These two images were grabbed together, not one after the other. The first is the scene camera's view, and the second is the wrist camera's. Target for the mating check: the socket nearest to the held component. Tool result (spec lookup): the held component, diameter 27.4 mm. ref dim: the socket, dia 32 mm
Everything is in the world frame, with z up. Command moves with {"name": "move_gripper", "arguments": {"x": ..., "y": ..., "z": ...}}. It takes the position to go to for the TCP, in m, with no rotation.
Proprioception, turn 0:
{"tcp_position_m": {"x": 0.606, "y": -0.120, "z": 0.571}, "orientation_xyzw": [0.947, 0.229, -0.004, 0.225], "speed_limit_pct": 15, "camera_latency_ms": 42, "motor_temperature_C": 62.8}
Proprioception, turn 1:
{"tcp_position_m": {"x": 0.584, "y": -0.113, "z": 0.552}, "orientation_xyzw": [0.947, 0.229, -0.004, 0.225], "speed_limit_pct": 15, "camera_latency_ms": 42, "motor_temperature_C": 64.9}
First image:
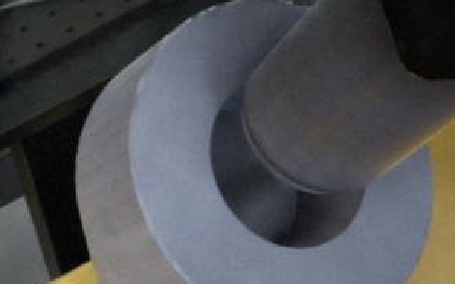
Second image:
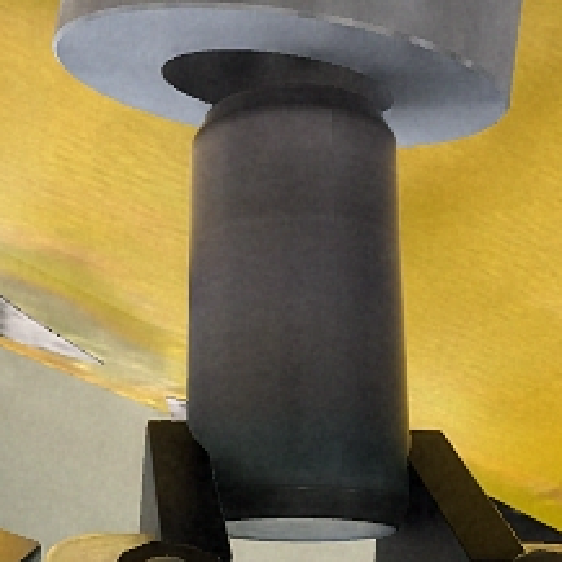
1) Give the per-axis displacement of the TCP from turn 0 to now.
{"x": -0.022, "y": 0.007, "z": -0.019}
